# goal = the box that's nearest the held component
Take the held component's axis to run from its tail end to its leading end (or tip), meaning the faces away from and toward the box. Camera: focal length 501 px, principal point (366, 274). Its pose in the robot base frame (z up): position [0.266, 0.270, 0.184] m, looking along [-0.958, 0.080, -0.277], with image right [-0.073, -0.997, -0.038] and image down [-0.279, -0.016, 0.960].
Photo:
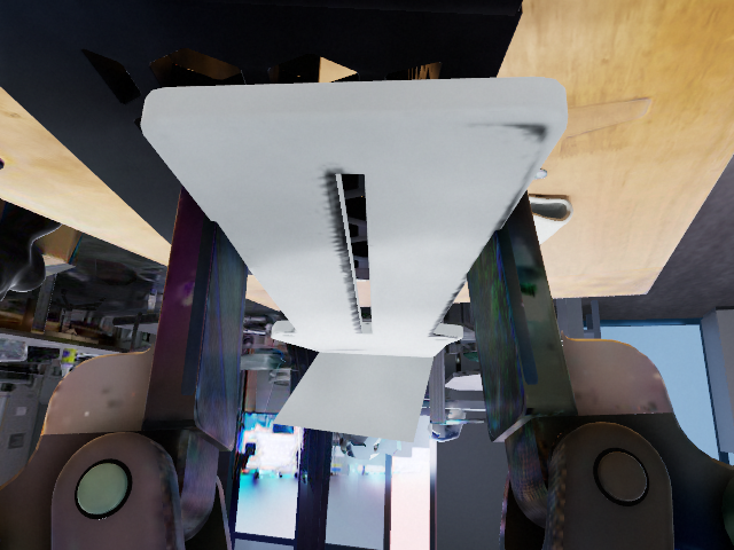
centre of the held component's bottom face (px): (375, 297)
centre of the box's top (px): (281, 205)
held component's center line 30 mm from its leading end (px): (372, 419)
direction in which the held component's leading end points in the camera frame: [0.03, -0.96, 0.28]
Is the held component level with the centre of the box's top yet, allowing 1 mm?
no
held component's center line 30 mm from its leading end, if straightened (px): (371, 419)
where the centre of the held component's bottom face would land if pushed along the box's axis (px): (377, 226)
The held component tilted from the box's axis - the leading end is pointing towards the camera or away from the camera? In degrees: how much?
0°
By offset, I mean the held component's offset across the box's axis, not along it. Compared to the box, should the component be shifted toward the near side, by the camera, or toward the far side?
Toward the near side, 9.3 mm.
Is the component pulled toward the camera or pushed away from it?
pushed
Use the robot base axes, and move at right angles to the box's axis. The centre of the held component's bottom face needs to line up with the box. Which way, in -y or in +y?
+y
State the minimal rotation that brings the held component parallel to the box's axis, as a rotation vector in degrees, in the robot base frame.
[0, 0, 0]
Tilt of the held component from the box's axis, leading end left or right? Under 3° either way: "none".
none
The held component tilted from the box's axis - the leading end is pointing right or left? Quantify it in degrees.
0°
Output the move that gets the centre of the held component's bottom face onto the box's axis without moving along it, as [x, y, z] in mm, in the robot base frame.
[13.2, 22.8, 0.0]
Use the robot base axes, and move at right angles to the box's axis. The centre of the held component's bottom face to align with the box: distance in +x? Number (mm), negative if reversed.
13.2
